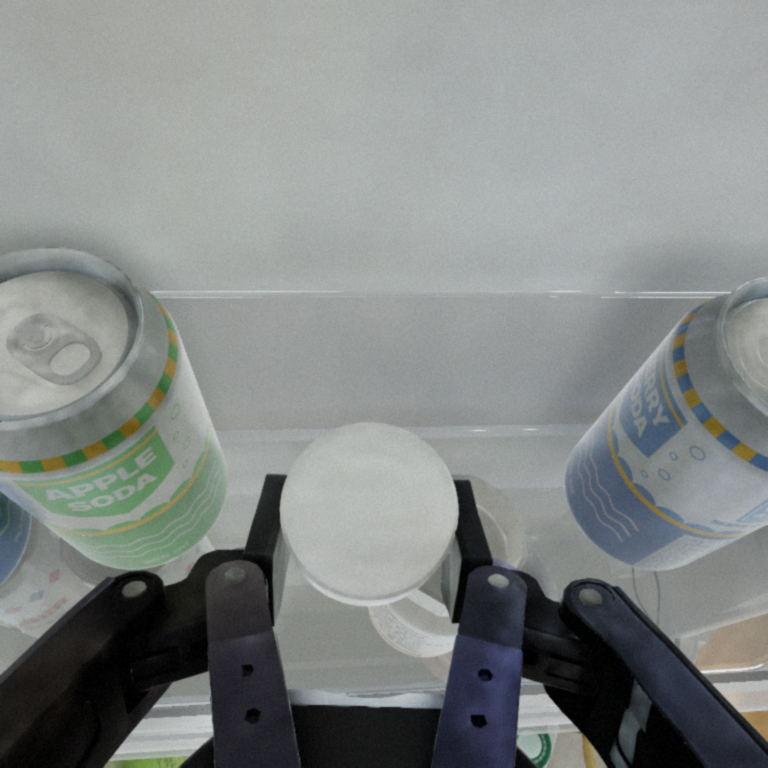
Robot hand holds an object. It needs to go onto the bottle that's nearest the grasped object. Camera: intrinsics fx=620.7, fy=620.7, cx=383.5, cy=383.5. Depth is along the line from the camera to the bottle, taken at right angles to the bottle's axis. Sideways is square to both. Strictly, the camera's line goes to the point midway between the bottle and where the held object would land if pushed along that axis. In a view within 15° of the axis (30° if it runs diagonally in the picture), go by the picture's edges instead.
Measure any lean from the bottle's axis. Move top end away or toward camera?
away
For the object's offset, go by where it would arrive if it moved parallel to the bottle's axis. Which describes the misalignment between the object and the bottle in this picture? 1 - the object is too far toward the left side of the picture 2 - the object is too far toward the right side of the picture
1
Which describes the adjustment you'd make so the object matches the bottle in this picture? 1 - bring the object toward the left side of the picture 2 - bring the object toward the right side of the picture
2
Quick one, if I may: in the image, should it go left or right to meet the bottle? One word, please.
right
